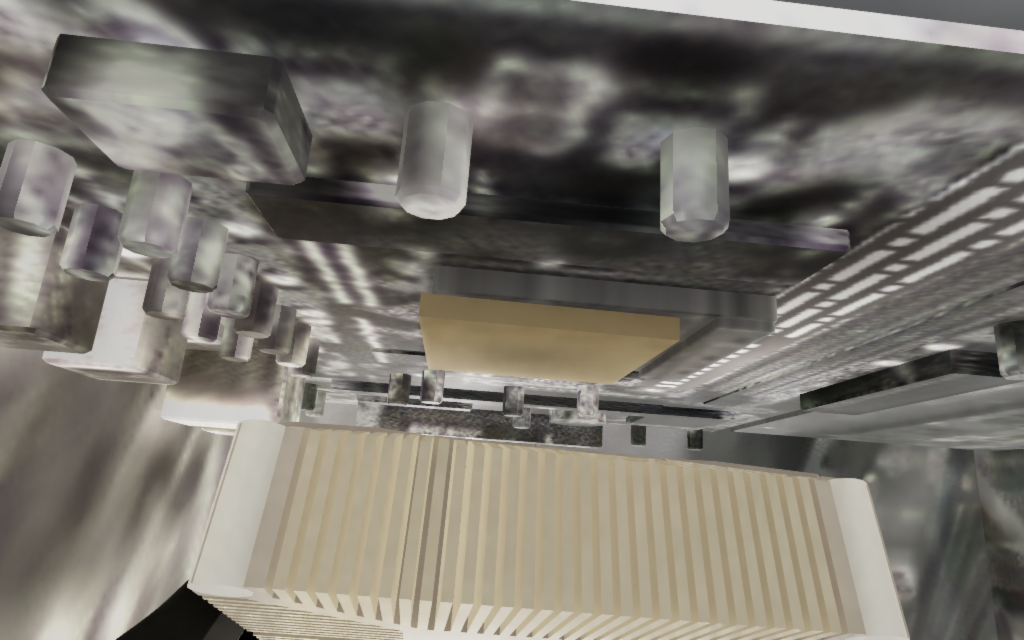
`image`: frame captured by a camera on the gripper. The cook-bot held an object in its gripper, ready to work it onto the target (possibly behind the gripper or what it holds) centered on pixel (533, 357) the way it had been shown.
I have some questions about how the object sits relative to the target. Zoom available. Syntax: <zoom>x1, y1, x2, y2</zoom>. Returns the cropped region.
<zoom>350, 120, 870, 640</zoom>
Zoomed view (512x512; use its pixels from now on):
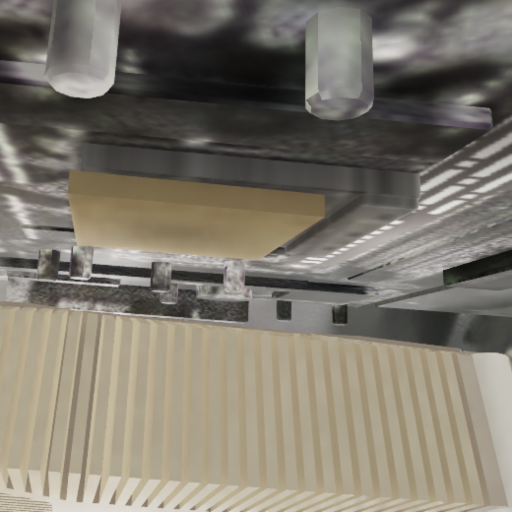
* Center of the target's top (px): (180, 233)
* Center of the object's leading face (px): (173, 354)
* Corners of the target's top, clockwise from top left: (66, 192), (327, 216), (259, 261), (74, 246)
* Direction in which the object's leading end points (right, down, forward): [0.05, -0.83, 0.56]
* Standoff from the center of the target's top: 22 mm
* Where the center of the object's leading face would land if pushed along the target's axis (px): (180, 232)
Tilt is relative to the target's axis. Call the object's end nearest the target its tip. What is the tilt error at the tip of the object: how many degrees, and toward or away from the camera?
18° away from the camera
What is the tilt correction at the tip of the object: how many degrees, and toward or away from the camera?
18° toward the camera
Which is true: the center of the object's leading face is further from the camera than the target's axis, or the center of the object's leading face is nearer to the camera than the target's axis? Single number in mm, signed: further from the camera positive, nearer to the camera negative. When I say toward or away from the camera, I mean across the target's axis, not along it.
-1
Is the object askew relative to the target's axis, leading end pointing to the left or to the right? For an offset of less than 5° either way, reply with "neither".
neither
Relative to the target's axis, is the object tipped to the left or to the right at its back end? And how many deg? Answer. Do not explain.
Right, 1°
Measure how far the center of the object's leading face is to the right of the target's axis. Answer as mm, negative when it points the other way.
0
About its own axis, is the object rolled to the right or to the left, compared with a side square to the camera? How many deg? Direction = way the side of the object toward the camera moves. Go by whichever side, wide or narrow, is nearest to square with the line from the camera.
Right, 8°
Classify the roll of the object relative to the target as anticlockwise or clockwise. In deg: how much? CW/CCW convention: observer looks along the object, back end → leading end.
Clockwise, 1°
